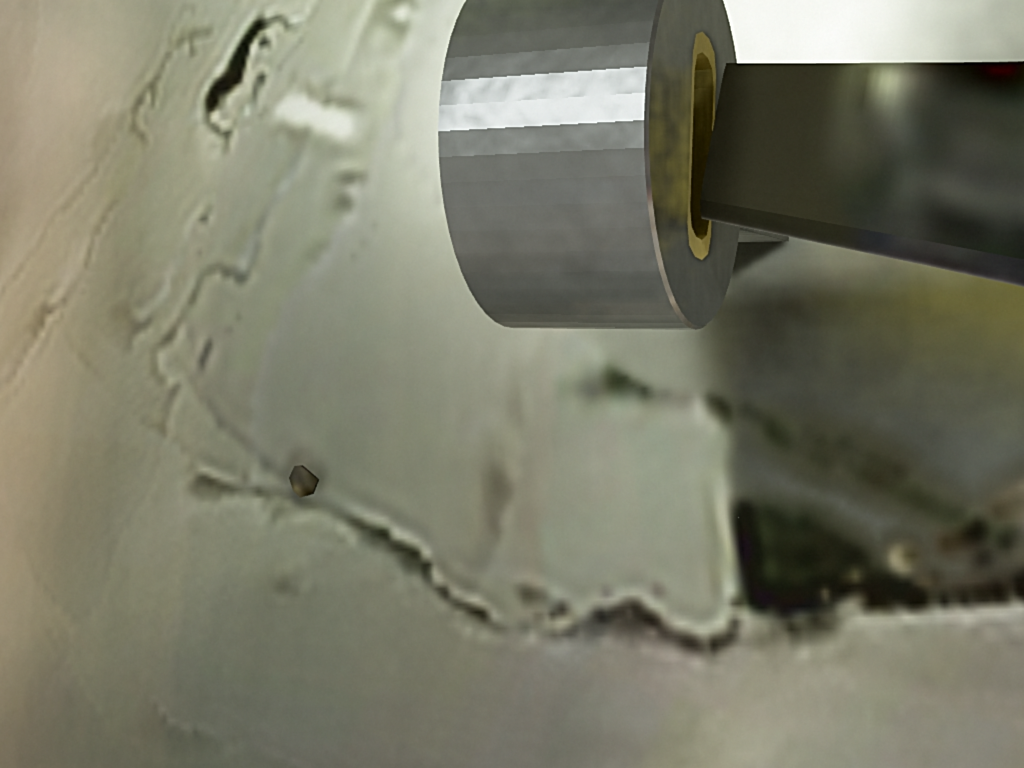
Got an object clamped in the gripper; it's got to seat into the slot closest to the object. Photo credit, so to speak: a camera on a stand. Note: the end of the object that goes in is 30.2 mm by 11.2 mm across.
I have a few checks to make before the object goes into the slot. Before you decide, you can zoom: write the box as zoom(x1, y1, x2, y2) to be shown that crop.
zoom(574, 0, 1024, 450)
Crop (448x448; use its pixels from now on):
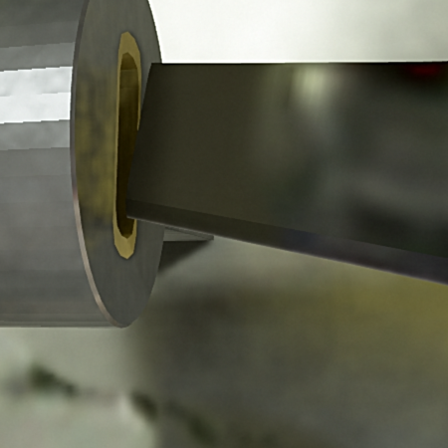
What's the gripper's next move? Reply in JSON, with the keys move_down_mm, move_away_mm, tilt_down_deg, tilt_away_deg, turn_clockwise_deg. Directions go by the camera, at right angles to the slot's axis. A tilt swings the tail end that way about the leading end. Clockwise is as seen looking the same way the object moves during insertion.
{"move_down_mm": 0.8, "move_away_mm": -0.2, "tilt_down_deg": -8, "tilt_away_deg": -7, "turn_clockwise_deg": -15}
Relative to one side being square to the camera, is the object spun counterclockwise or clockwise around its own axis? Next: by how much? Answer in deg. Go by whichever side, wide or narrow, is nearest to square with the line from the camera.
26 degrees clockwise
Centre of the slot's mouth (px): (127, 145)
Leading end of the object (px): (140, 140)
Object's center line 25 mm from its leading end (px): (288, 155)
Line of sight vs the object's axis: 83 degrees
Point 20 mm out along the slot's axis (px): (244, 140)
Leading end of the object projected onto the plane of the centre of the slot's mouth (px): (127, 141)
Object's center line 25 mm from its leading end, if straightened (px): (288, 133)
